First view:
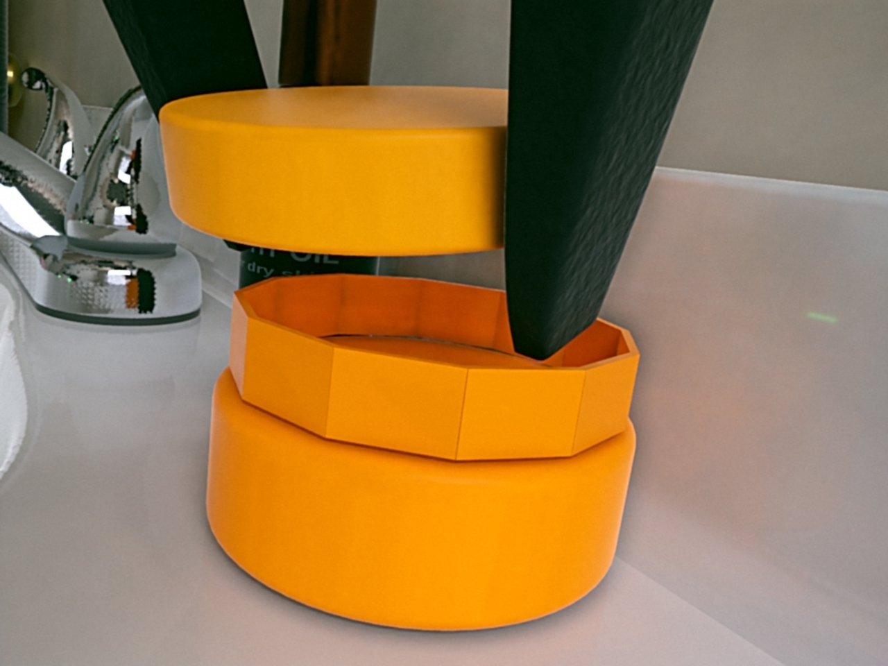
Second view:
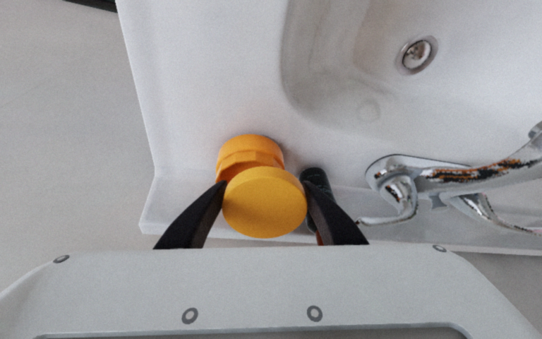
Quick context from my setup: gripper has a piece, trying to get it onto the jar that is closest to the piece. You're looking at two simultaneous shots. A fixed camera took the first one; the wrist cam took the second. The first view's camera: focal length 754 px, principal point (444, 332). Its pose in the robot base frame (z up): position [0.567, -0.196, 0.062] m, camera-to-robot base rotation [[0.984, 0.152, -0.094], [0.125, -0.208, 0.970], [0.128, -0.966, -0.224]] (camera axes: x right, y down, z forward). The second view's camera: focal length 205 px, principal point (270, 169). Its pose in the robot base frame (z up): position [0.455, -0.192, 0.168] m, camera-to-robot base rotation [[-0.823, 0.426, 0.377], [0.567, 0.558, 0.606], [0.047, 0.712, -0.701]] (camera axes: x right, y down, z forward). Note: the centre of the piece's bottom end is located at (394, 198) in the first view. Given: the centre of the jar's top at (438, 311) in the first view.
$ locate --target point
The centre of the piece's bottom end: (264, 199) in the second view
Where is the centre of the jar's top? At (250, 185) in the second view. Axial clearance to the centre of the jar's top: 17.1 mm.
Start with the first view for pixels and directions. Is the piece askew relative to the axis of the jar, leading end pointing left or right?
Right
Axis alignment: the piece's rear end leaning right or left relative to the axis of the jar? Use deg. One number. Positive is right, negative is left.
-7
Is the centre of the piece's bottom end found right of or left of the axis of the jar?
Left
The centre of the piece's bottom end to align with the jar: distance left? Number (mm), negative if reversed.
-10
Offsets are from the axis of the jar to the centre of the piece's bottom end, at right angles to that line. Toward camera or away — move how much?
10 mm toward the camera.
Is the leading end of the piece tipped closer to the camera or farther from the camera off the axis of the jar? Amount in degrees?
Farther, 9°
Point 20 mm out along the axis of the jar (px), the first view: (454, 191)
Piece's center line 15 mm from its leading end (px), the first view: (392, 109)
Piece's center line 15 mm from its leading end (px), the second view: (265, 210)
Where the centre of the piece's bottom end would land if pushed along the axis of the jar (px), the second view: (264, 184)
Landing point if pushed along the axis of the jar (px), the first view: (383, 294)
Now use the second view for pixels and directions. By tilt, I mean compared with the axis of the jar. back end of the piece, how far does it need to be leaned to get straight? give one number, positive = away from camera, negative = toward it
+11°
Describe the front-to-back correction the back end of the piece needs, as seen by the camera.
Leaning away from the camera
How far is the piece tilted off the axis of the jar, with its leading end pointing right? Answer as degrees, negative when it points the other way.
2
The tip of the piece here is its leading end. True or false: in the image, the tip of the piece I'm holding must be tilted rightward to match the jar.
False
